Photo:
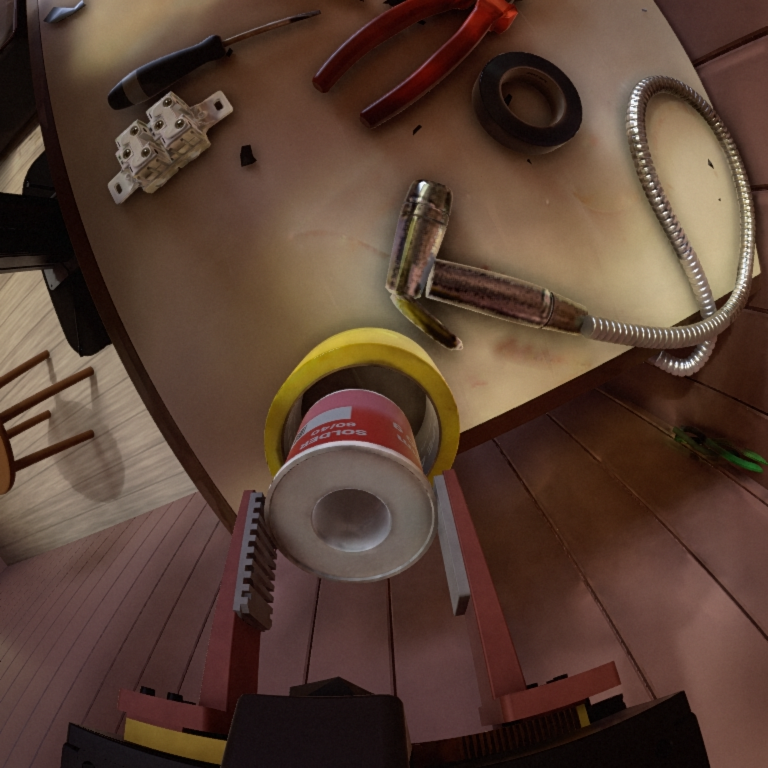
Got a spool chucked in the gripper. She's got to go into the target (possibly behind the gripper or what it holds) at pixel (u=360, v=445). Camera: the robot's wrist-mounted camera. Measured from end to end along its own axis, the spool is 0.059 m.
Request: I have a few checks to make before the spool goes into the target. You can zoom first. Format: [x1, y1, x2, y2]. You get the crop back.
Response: [130, 270, 480, 620]
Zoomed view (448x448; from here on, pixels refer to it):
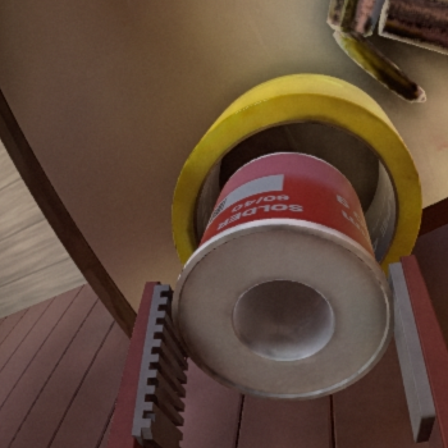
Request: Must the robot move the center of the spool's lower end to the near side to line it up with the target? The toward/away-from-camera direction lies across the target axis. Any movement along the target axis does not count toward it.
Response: No
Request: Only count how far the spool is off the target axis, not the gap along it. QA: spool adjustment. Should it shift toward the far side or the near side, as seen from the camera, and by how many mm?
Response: Far side, 8 mm
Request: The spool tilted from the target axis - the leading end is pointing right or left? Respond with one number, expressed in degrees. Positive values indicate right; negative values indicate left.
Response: -1.2
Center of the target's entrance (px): (295, 225)
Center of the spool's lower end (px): (288, 222)
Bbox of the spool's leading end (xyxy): [216, 152, 361, 283]
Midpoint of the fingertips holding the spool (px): (282, 296)
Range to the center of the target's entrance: 18.8 cm
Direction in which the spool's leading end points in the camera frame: [-0.04, -0.29, 0.96]
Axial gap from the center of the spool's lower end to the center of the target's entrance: 14 mm
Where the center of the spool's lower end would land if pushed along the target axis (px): (290, 205)
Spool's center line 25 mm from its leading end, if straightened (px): (284, 257)
